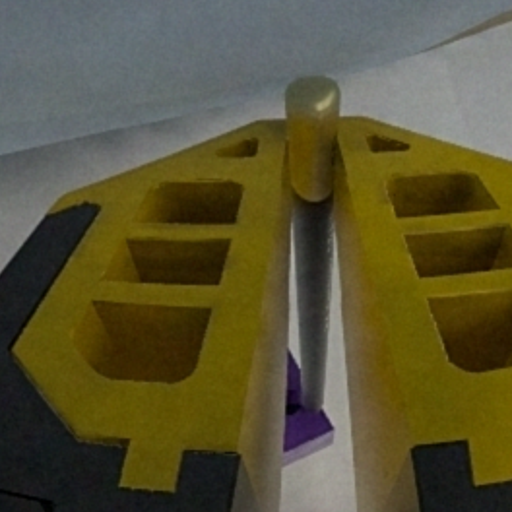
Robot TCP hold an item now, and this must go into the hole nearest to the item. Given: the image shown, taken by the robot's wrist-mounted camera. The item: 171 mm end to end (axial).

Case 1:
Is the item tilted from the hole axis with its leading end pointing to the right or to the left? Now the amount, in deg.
left, 1 degree
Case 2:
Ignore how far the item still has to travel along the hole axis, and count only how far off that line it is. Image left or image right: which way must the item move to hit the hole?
Image left
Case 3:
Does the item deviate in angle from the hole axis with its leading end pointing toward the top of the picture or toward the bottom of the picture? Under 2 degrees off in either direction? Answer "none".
none
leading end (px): (313, 403)
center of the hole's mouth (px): (288, 401)
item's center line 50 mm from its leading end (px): (313, 365)
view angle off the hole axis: 12 degrees
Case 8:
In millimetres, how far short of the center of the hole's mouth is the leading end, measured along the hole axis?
Hard to tell from nearly end-on: about 0 to 12 mm. A side view would settle it.
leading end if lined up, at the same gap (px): (288, 399)
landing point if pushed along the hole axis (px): (313, 405)
